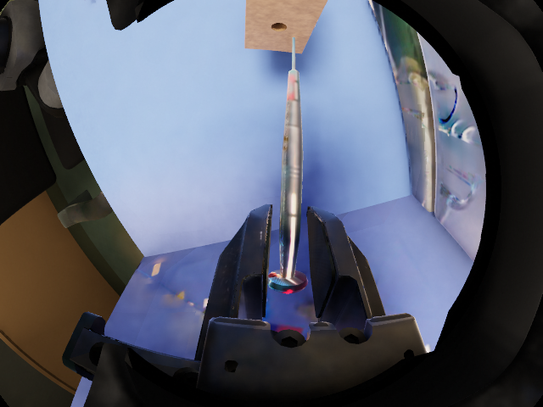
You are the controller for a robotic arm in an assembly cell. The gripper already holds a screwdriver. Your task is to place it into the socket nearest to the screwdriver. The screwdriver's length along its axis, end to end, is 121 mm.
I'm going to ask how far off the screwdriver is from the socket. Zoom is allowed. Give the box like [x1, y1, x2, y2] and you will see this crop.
[250, 0, 350, 100]
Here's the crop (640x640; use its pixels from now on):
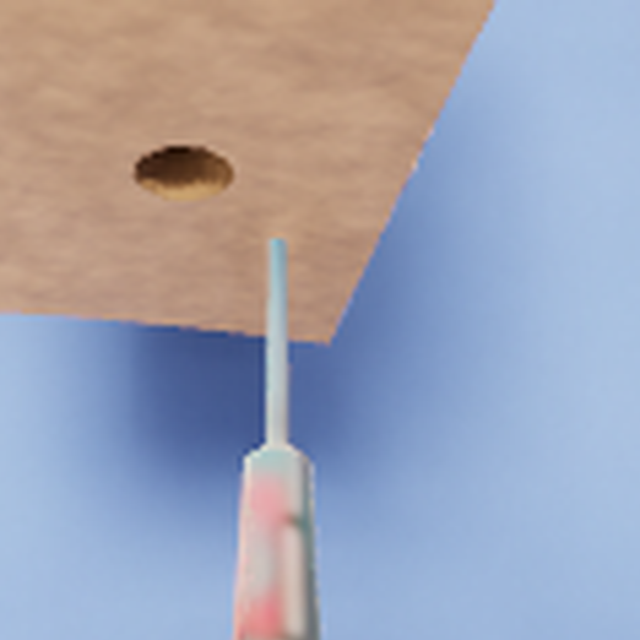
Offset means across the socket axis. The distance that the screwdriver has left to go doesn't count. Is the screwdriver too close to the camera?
No.
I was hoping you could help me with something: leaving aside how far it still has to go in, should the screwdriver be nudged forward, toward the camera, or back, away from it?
forward
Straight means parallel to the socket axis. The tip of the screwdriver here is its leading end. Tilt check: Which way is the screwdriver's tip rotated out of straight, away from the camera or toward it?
The tip is rotated 5° toward the camera.
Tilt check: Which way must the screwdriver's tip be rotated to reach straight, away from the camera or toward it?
The tip must be rotated 5° away from the camera.
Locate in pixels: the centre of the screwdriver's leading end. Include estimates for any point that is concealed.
[277, 242]
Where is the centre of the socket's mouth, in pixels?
[183, 173]
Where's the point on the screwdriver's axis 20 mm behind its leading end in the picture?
[278, 470]
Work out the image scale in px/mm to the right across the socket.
14.2
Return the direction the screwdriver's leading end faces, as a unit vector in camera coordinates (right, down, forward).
[0.02, -0.99, -0.17]
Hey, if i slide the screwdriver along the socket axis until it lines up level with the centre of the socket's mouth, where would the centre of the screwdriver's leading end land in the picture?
[277, 234]
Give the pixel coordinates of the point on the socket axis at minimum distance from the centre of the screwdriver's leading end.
[183, 181]
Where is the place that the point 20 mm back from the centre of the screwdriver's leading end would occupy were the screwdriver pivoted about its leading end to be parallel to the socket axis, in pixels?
[276, 459]
